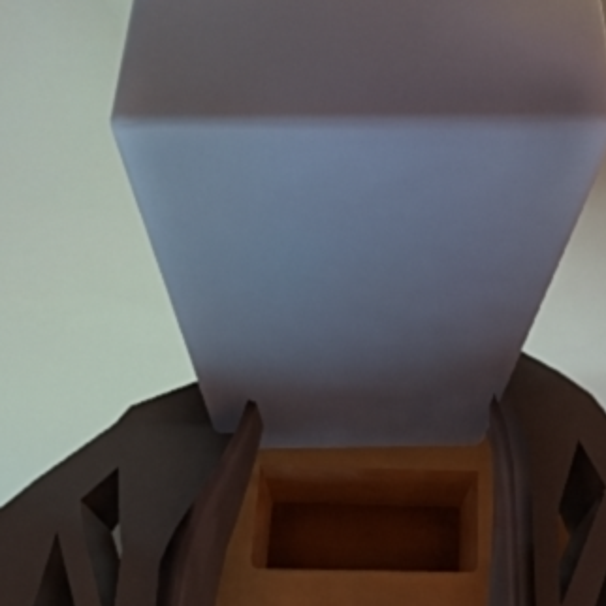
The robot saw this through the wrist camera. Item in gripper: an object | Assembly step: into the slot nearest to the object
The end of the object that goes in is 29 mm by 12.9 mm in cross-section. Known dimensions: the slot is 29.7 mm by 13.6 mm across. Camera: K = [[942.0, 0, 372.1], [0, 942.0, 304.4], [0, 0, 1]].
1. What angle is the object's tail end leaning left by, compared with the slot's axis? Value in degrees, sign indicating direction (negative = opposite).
-0.5
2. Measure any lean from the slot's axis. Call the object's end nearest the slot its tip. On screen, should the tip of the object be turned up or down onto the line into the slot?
up
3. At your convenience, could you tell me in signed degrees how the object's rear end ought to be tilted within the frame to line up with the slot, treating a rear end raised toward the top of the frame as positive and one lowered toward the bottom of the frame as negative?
-3.5°
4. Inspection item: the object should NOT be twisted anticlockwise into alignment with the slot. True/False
True
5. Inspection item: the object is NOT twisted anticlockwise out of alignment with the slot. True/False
False
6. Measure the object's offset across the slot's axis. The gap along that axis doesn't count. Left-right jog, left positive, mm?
-2.1 mm
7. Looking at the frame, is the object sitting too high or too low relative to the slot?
Too high
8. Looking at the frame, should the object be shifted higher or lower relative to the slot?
Lower
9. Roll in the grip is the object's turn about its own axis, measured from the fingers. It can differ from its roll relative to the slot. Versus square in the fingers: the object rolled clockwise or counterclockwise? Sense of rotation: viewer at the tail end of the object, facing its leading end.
Counterclockwise
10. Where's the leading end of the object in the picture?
(352, 399)
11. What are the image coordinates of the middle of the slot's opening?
(366, 518)
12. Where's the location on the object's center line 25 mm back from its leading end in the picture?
(357, 292)
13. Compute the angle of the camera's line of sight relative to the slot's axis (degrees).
11.7
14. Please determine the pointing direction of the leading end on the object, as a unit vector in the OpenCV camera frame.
[-0.03, 0.47, 0.88]
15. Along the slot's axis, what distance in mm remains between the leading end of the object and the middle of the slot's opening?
Can't tell exactly from nearly end-on: about 14 to 27 mm. A side view would help.
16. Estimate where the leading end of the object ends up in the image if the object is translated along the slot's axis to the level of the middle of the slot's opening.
(351, 456)
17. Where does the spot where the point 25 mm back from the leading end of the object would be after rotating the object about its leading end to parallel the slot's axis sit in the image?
(354, 308)
